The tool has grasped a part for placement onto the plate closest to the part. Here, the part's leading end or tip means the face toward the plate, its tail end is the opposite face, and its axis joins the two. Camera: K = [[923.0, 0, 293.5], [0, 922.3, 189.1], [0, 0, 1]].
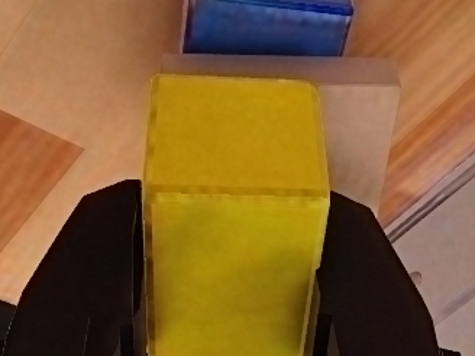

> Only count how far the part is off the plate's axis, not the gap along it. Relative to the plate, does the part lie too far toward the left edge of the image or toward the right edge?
It lies too far toward the left edge.

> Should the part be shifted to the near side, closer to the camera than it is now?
Yes

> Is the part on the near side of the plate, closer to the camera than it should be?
No
